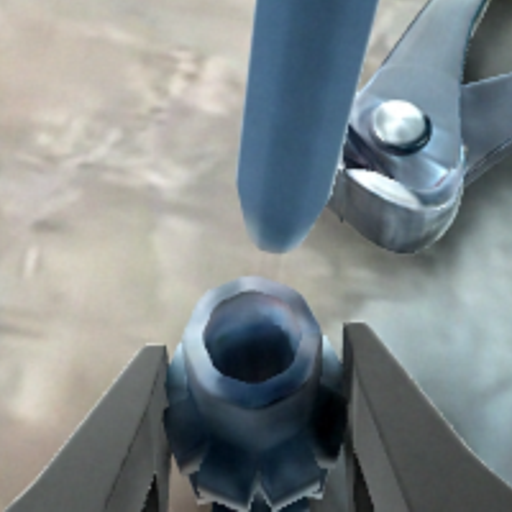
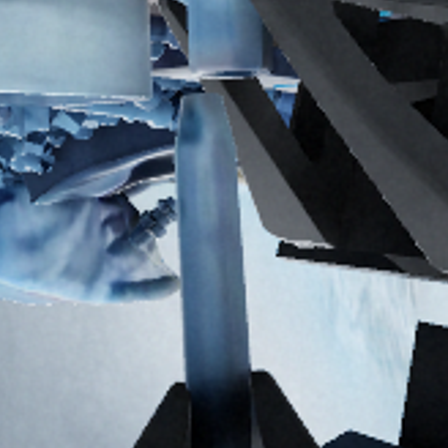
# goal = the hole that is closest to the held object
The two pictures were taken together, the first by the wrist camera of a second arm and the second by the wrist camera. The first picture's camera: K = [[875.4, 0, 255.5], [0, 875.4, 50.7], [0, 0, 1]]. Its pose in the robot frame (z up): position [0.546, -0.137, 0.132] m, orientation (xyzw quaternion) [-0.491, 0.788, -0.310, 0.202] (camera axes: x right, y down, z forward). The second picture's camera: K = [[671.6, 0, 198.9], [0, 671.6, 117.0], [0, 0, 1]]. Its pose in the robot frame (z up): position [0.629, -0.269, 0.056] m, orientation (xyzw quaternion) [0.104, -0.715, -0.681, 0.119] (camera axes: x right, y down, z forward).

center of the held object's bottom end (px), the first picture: (275, 228)
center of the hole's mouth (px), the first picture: (252, 335)
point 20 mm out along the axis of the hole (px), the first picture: (248, 236)
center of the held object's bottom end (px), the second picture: (201, 96)
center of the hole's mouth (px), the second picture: (231, 73)
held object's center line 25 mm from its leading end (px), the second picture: (210, 247)
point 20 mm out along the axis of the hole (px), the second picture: (234, 183)
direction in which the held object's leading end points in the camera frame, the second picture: [-0.06, -0.99, 0.16]
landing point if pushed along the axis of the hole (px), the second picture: (200, 69)
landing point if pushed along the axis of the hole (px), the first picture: (275, 250)
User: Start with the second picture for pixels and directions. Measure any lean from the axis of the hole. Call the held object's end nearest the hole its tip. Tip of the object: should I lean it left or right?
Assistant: Right.
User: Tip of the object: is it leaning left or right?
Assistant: Left.
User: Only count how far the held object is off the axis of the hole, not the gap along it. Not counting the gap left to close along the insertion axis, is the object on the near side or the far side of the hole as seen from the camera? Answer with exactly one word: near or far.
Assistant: near
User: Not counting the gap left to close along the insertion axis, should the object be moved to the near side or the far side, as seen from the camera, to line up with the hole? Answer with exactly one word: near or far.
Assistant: far
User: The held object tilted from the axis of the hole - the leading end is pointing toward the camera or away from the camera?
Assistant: away
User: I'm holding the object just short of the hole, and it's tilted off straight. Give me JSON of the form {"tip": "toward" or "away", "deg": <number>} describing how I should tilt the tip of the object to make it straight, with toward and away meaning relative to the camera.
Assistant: {"tip": "toward", "deg": 6}
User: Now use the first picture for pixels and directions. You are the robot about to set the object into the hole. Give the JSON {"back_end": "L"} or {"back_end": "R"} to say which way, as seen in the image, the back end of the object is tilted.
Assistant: {"back_end": "R"}
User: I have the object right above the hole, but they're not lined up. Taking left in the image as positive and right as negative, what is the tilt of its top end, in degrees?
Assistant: -6°
